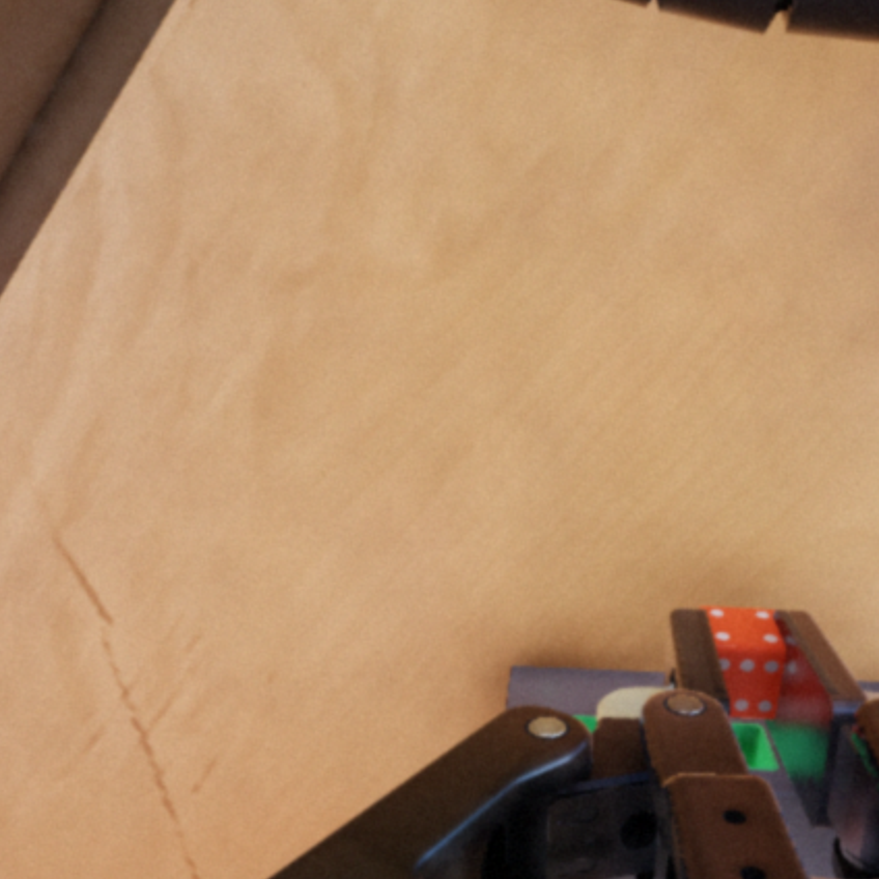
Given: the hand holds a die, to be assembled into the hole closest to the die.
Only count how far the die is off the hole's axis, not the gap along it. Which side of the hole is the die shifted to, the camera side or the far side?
The camera side, 4.5 mm.
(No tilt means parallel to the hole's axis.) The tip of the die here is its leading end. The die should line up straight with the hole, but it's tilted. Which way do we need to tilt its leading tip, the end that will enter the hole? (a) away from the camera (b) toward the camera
b
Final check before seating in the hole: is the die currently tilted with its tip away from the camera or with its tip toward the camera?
It is tilted with its tip 7.2° away from the camera.
